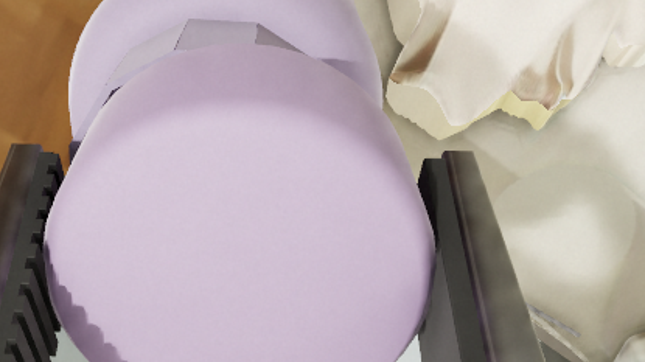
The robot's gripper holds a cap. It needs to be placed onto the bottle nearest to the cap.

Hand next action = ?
Swing the cap's tail end 4° toward the viewer, pivoting on its leading end. Shift the cap 5.8 mm to the left. Then guide it straight on.
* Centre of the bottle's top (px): (208, 189)
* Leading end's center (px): (241, 199)
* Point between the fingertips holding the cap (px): (240, 173)
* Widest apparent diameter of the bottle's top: 284 px
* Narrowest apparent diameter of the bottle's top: 256 px
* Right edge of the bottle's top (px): (351, 209)
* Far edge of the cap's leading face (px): (221, 328)
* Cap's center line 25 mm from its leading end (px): (236, 287)
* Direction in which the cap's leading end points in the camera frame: [0.05, -0.47, 0.88]
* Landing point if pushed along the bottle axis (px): (242, 191)
